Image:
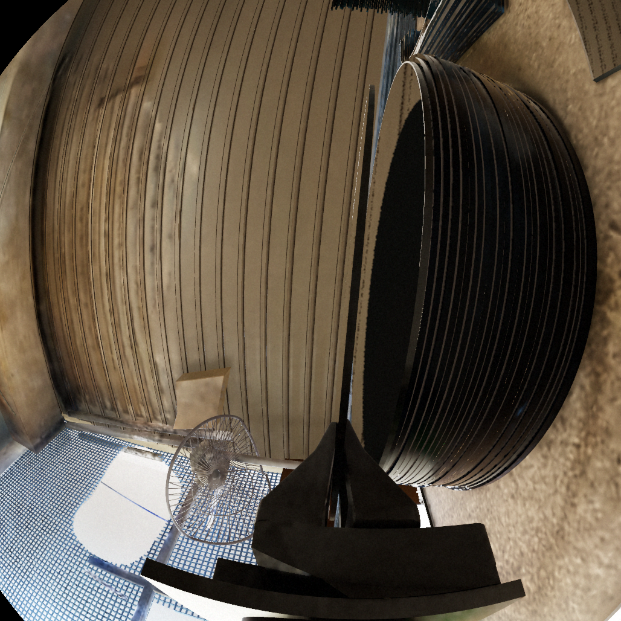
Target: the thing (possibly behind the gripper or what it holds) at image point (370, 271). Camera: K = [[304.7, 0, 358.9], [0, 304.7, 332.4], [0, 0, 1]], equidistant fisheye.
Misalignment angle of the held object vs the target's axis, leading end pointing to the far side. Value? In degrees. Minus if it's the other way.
0
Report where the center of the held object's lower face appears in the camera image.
(348, 302)
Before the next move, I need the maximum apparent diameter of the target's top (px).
427 px
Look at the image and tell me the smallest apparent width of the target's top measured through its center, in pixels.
57 px
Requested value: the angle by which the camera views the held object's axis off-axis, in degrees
89°
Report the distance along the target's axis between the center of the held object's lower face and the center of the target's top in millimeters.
15.3 mm
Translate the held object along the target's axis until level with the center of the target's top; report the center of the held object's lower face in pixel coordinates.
(367, 304)
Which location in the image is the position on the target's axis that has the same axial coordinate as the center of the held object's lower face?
(351, 269)
